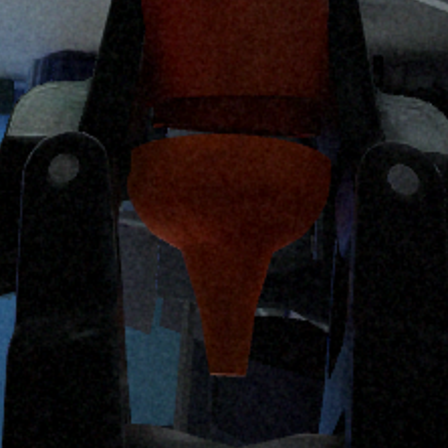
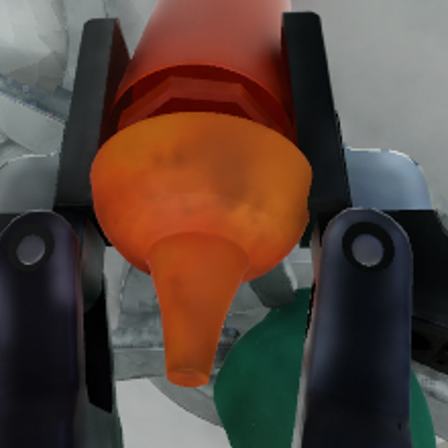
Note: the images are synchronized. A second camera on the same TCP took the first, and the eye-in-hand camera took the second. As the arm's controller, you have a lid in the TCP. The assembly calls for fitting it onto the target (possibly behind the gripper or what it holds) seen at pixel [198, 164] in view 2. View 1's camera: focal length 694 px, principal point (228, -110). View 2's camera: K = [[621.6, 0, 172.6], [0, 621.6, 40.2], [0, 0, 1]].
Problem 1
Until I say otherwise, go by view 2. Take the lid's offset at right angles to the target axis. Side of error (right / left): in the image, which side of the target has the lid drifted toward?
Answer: Right
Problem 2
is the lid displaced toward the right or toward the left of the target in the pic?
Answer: toward the right
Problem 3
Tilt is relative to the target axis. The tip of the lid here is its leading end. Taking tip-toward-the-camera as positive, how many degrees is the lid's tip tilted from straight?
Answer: 16 degrees
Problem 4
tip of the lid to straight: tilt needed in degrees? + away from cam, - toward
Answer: +16°
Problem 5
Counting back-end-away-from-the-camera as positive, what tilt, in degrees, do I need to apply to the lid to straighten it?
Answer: -16 degrees
